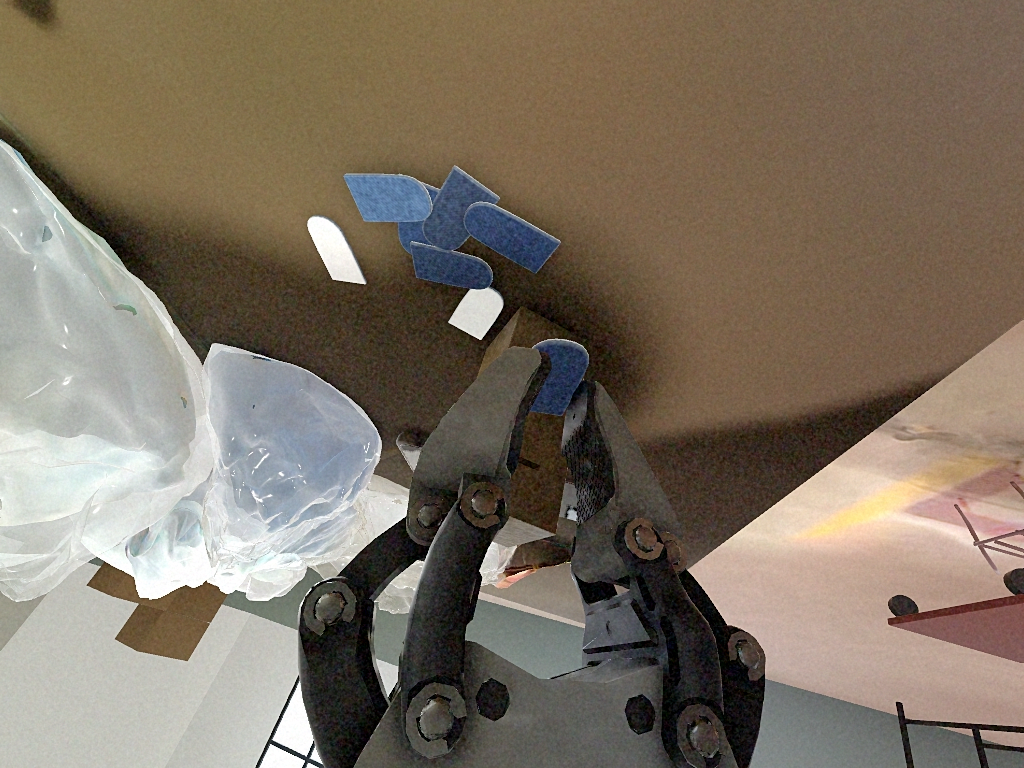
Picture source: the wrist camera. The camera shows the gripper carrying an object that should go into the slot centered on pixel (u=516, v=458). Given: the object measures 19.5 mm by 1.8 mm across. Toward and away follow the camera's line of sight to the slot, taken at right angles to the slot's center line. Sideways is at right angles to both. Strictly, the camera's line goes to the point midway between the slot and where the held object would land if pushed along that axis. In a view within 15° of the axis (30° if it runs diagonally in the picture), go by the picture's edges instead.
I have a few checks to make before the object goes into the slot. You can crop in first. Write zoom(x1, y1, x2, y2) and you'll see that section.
zoom(430, 260, 660, 490)
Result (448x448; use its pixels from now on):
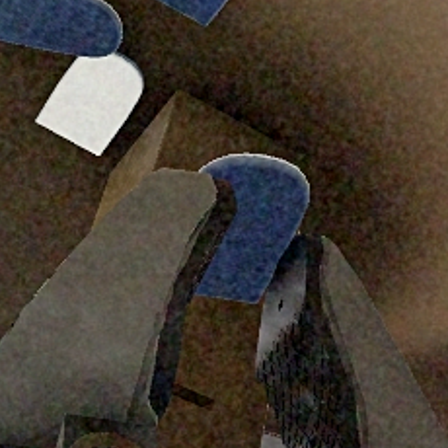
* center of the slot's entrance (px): (169, 386)
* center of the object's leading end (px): (203, 292)
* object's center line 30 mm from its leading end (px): (251, 189)
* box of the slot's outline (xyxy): [122, 361, 214, 411]
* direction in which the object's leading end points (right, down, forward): [-0.19, 0.55, 0.81]
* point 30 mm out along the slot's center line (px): (247, 337)
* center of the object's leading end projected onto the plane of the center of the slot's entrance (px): (142, 339)
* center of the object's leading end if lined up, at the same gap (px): (235, 345)
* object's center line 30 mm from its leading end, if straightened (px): (300, 217)

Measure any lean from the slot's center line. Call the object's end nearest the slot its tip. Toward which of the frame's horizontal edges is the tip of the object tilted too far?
Toward the bottom edge

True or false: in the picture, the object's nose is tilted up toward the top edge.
False

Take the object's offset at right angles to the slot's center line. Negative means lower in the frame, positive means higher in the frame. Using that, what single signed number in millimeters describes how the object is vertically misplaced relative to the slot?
+11 mm

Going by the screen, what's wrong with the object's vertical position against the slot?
It's high

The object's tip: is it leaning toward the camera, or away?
away

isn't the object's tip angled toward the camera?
no

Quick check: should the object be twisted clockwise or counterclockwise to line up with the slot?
clockwise

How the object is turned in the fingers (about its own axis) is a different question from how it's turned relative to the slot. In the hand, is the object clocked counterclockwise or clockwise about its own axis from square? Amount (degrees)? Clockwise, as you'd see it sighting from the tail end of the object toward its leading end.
counterclockwise, 1.4 deg
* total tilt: 15.8 deg
